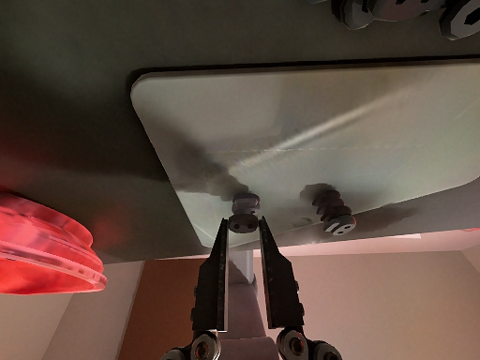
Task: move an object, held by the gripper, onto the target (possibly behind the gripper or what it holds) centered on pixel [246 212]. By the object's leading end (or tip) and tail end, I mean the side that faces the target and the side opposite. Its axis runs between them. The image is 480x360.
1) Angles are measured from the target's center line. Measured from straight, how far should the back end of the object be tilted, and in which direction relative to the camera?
28.3°, away from the camera
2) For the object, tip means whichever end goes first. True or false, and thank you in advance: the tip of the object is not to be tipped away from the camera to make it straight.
True
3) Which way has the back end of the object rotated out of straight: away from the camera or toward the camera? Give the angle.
Toward the camera, 28.3°
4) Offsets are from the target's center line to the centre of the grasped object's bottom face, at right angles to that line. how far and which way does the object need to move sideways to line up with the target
3.0 mm right
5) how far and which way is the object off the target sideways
3.0 mm left
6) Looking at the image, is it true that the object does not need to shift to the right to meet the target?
No
